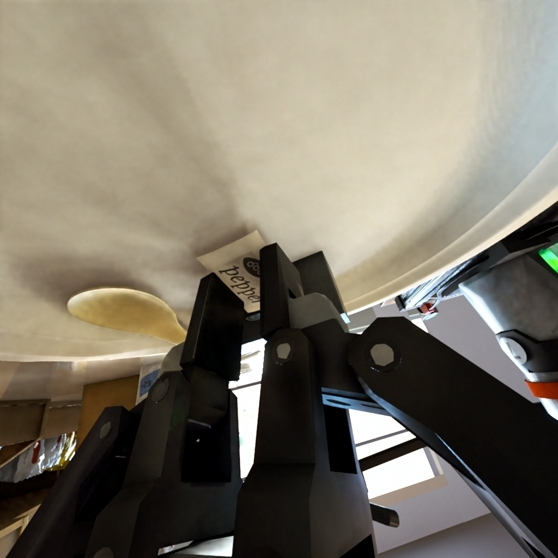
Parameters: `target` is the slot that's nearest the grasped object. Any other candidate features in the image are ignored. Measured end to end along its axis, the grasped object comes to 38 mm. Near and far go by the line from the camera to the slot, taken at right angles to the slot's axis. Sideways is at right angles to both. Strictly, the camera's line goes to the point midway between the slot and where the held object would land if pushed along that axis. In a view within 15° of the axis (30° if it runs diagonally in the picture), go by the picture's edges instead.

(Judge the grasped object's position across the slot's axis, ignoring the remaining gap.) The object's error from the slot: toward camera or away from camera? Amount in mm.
Toward camera, 3 mm.
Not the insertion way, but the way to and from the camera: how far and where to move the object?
3 mm farther from the camera
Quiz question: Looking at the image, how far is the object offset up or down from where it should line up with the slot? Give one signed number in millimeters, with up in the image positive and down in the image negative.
+3 mm
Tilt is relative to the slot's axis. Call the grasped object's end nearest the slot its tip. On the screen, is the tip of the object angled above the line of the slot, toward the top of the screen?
No
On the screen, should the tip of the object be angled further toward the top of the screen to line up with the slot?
Yes
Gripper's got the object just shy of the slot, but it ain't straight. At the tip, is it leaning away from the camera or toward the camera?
Toward
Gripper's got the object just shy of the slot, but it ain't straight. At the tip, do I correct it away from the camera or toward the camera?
Away
